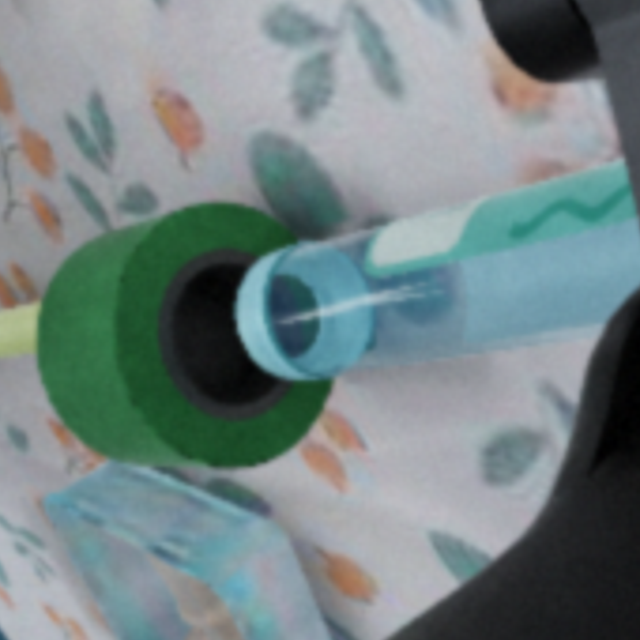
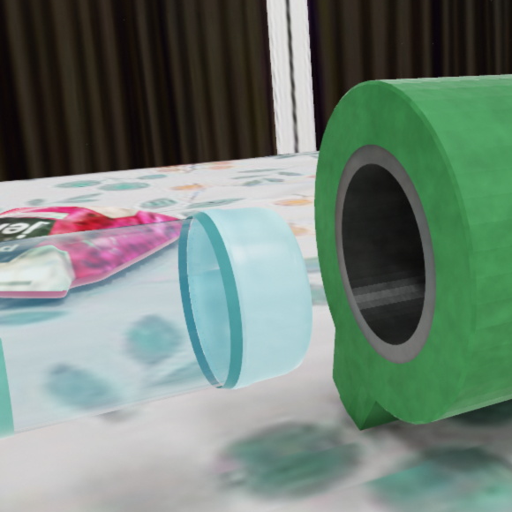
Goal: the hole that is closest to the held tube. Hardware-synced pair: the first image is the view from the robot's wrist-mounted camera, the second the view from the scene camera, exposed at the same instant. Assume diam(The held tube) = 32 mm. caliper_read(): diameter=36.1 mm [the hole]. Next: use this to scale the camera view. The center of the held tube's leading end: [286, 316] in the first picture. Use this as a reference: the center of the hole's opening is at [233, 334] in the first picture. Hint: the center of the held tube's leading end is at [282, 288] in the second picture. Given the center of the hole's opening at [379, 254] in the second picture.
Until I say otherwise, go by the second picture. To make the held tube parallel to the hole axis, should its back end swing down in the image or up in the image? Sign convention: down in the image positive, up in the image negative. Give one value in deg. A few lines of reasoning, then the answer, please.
Leading end at [282, 288]
30 mm back along its center line: [110, 318]
If it were straight, that would be at [109, 318]
The difference has a component of 0.4 px down in the image
At about 6.04 px/mm, that's 0.4 / 6.04 = 0.1 mm
Its back end leans asin(0.1 / 30) = 0° that way
Answer: 0
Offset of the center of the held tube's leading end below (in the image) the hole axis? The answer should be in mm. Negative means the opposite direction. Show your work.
Leading end at [282, 288], hole at [379, 254]
Gap along the axis ≈ 20.8 mm
Pushed straight in, it lands at [383, 270]
Its miss has a component of 15.9 px down in the image
Scale that way ≈ 5.06 px/mm
Offset = 15.9 / 5.06 = 3.1 mm
Answer: 3.1
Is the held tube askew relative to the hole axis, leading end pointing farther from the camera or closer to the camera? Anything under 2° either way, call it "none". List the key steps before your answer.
Leading end at [282, 288]
30 mm back along its center line: [110, 318]
If it were straight, that would be at [109, 318]
The difference has a component of 0.4 px closer to the camera
At about 0.83 px/mm, that's 0.4 / 0.83 = 0.5 mm
Its back end leans asin(0.5 / 30) = 1° that way, so its leading end points farther from the camera
Answer: none
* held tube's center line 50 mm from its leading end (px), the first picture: [426, 289]
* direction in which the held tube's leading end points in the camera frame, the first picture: [-0.66, 0.24, 0.72]
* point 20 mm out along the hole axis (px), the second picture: [283, 270]
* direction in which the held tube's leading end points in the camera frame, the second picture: [0.84, -0.14, 0.52]
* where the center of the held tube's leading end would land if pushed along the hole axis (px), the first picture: [238, 323]
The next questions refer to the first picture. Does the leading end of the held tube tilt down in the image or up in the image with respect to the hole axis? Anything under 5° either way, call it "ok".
ok
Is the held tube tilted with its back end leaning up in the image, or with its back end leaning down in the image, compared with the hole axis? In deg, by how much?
up, 1°
